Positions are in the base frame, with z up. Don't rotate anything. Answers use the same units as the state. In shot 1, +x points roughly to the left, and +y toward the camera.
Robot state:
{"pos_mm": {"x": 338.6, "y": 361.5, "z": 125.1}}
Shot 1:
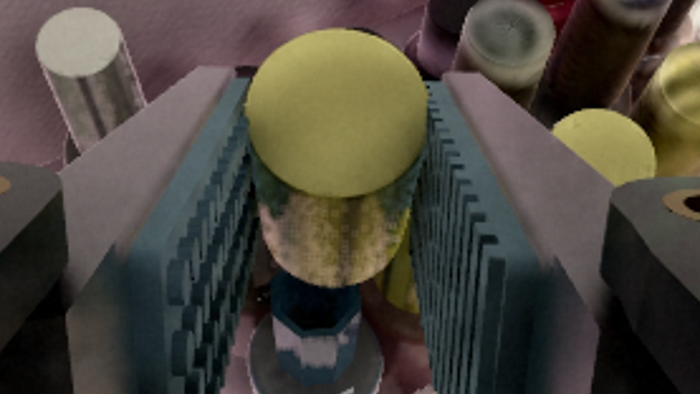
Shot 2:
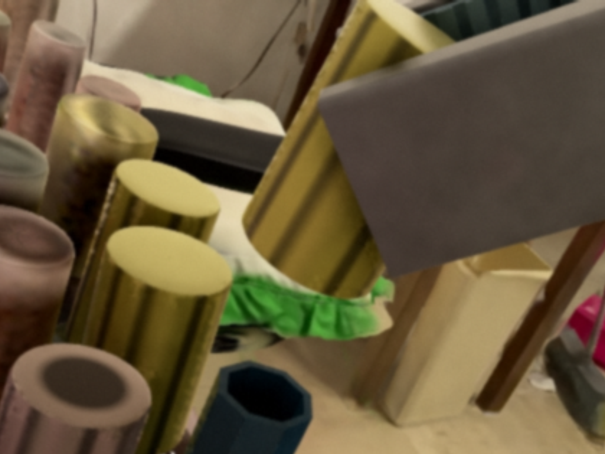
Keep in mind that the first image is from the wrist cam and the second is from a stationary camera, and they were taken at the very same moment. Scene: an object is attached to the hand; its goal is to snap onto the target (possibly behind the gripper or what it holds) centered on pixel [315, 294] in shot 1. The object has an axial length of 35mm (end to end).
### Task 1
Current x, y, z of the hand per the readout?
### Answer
{"x": 338.6, "y": 361.5, "z": 125.1}
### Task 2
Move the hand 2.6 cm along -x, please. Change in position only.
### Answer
{"x": -26.0, "y": 0.0, "z": 0.0}
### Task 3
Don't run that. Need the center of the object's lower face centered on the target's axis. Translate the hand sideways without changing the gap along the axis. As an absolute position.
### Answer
{"x": 341.0, "y": 364.4, "z": 125.1}
